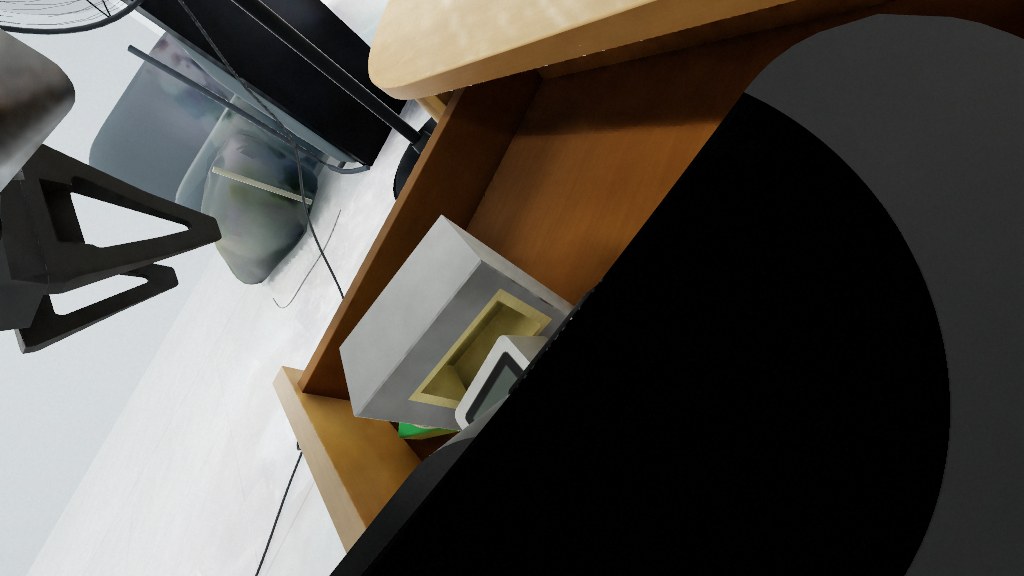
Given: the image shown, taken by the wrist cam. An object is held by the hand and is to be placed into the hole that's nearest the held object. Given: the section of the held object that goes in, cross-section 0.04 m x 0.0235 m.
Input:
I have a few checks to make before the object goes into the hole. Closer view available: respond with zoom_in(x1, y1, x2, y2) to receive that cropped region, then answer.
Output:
zoom_in(400, 250, 620, 470)
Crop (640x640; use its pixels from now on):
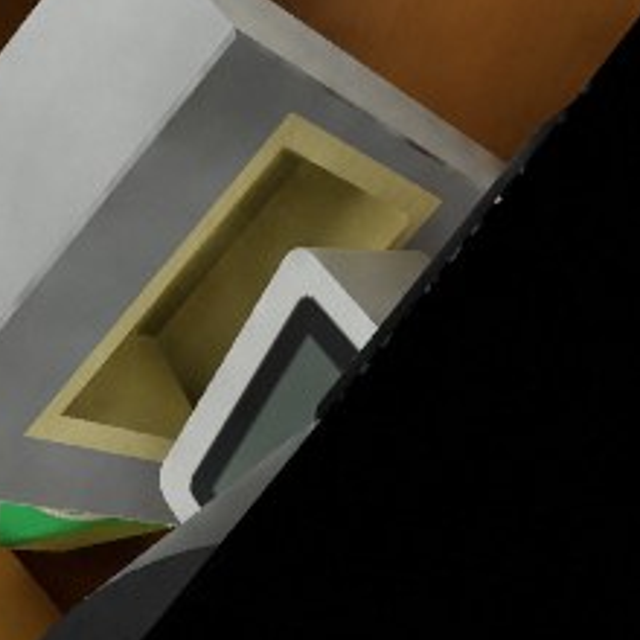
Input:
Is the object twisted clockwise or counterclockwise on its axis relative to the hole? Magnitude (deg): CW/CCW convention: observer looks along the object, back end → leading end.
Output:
Counterclockwise, 13.0°
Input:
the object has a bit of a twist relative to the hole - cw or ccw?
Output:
ccw
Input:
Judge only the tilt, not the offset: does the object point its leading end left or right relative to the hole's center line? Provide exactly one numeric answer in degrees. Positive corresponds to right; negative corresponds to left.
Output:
-5.2
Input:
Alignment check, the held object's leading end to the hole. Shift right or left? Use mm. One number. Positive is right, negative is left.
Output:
-1
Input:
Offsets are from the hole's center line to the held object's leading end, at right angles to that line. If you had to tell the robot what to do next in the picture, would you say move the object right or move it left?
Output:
I'd say move it left.
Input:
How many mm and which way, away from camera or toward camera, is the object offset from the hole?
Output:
8 mm away from the camera.
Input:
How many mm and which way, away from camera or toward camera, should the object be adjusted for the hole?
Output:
8 mm toward the camera.
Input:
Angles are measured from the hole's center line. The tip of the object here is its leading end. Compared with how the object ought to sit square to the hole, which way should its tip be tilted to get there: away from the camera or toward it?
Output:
Away from the camera
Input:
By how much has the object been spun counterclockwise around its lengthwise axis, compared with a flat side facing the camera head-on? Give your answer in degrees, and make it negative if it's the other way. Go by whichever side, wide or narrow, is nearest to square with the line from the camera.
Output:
34.4
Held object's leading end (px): (286, 358)
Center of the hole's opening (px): (244, 311)
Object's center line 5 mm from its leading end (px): (308, 385)
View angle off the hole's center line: 51.6°
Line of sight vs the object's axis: 61.2°
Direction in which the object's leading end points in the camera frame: [-0.58, -0.55, 0.60]
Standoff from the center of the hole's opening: 4 mm
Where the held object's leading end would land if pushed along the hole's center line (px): (273, 337)
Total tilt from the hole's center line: 8.0°
